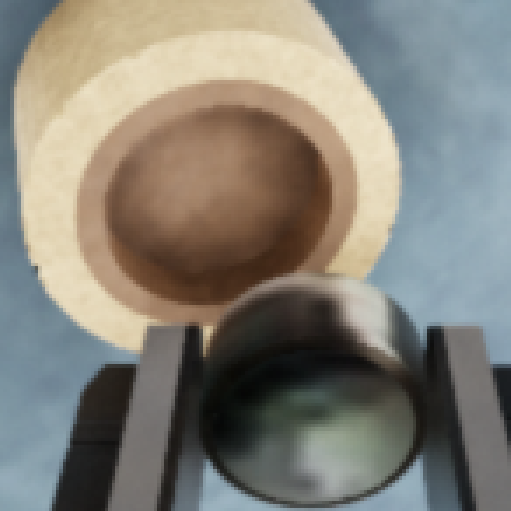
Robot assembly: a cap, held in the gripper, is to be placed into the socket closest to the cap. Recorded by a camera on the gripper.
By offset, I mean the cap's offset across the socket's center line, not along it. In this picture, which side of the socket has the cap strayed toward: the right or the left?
It has strayed toward the right.

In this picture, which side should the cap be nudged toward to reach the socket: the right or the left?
It should be nudged toward the left.

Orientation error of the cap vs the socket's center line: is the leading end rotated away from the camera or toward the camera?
away

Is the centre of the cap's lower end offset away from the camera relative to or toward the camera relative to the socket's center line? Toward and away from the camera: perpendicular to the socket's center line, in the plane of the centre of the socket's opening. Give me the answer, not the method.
away

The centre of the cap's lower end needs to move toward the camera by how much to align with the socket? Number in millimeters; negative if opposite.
18.1

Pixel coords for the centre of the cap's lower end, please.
(314, 360)

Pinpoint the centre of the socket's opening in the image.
(220, 210)

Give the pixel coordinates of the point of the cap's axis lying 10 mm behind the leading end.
(315, 408)

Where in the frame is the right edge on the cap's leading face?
(420, 334)

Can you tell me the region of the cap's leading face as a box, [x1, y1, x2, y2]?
[204, 269, 422, 441]

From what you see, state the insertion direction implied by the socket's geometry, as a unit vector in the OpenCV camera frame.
[-0.29, -0.52, 0.80]

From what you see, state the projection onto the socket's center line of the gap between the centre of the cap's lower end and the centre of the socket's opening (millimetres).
15.4 mm

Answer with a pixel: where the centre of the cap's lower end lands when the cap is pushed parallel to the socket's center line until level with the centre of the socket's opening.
(288, 296)

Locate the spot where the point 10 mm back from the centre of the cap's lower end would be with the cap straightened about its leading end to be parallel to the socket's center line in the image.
(332, 407)

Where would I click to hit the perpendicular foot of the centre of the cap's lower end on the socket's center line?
(242, 272)
